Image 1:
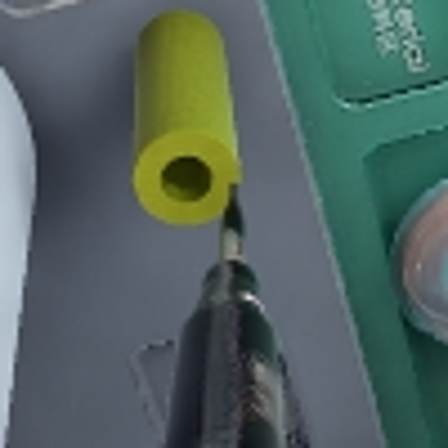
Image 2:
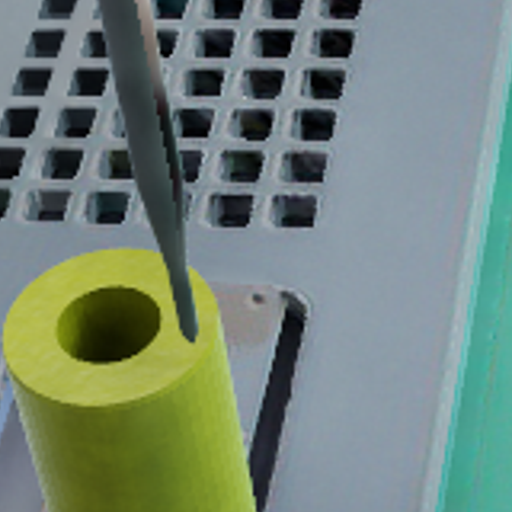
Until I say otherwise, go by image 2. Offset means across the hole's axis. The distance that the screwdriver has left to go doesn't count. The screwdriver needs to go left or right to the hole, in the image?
Left

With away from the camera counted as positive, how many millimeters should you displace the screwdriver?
4 mm

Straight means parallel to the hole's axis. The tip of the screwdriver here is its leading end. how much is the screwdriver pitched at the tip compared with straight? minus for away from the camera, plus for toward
+7°
